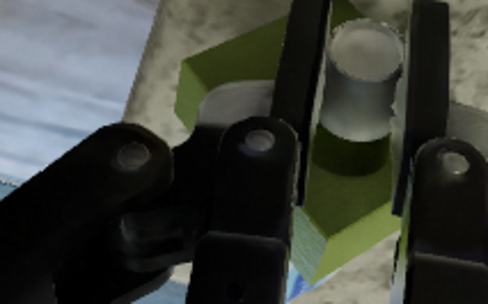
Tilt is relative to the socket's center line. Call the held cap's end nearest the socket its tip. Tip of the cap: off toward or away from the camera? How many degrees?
Away, 7°

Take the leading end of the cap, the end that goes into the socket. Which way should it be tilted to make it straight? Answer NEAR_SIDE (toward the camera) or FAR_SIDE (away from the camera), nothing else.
NEAR_SIDE

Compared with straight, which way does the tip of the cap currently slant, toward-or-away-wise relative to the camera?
Away from the camera

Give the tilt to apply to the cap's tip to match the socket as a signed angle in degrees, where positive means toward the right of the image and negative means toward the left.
-7°
